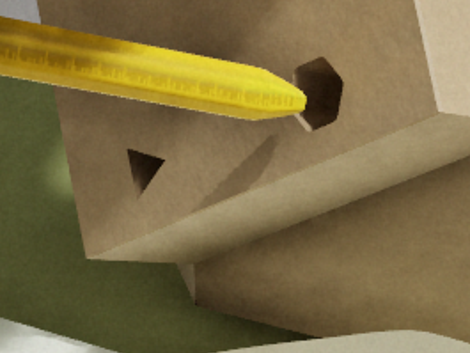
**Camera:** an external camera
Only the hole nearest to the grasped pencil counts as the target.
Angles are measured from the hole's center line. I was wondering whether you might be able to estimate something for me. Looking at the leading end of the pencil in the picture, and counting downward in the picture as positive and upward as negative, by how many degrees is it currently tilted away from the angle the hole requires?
+2°
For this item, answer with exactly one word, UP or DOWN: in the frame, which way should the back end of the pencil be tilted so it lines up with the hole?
DOWN
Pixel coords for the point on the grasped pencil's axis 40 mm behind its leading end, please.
(70, 58)
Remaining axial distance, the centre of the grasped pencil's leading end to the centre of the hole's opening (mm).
1.7 mm
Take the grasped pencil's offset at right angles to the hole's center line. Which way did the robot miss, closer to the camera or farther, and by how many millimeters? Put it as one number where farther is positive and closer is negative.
+1.1 mm
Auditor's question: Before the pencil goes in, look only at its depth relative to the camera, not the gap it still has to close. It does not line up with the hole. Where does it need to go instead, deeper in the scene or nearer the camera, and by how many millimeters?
Nearer the camera, 1.1 mm
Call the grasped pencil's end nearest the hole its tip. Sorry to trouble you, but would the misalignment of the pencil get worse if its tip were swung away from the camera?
No
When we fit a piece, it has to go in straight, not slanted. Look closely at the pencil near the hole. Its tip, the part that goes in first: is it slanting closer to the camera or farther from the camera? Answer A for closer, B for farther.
A
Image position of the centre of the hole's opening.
(315, 94)
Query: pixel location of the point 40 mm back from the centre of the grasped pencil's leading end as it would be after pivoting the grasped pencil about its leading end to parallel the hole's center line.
(111, 76)
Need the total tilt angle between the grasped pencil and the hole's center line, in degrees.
14°
